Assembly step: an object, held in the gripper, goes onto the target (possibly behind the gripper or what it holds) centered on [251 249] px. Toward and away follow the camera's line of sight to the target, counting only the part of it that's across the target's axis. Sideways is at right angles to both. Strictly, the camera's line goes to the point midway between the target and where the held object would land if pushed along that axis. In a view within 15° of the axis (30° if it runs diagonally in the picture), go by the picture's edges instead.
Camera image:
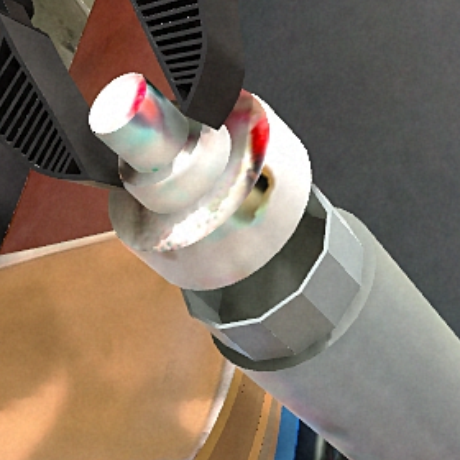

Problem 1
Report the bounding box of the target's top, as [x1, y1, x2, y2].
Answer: [180, 177, 331, 328]
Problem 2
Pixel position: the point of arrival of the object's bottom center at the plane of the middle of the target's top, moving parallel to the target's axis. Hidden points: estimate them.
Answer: (235, 214)
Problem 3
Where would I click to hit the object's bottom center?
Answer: (223, 202)
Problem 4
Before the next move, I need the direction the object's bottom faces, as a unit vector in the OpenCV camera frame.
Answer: [0.58, 0.48, 0.66]
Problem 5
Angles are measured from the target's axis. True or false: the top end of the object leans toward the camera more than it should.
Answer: True
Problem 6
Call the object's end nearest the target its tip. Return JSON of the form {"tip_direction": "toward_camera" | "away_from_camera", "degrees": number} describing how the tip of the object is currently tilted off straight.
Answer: {"tip_direction": "away_from_camera", "degrees": 6.6}
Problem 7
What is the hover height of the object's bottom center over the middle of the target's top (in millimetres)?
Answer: 6.8 mm
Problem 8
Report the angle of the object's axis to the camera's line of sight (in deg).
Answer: 46.4 degrees
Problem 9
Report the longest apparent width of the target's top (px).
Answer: 178 px
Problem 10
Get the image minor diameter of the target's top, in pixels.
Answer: 116 px
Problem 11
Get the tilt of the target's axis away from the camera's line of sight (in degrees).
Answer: 49.3 degrees
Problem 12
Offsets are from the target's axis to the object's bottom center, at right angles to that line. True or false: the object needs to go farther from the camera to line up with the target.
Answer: False
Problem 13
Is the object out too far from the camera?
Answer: Yes
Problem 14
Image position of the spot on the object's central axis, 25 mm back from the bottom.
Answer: (179, 161)
